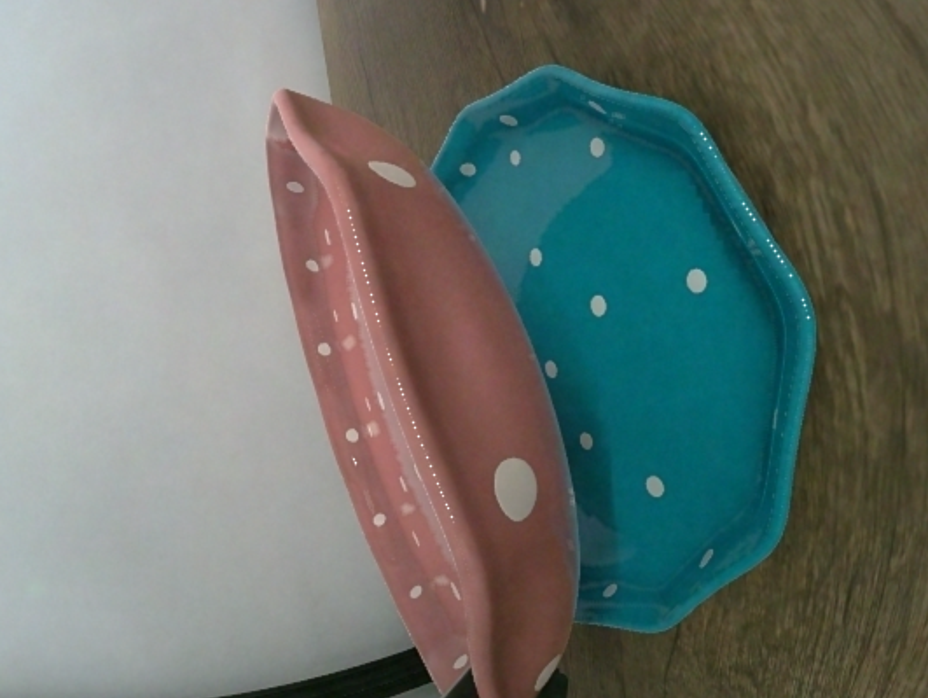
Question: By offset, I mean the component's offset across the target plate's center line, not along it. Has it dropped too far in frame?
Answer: Yes

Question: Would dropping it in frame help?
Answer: No

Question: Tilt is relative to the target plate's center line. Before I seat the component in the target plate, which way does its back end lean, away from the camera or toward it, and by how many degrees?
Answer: Away from the camera, by 9 degrees.

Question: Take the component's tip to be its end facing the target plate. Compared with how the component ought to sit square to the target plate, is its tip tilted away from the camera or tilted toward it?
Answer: Toward it

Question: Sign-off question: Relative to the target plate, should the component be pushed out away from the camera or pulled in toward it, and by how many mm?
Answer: In toward the camera, 8.3 mm

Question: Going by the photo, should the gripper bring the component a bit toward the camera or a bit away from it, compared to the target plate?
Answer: A bit toward the camera, 8.3 mm.

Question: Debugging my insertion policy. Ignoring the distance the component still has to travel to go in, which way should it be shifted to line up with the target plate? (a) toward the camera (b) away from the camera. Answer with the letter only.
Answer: a

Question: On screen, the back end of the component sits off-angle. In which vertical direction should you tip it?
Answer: Up

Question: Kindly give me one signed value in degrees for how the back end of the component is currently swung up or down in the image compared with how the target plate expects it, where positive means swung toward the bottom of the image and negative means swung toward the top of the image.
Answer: +7°
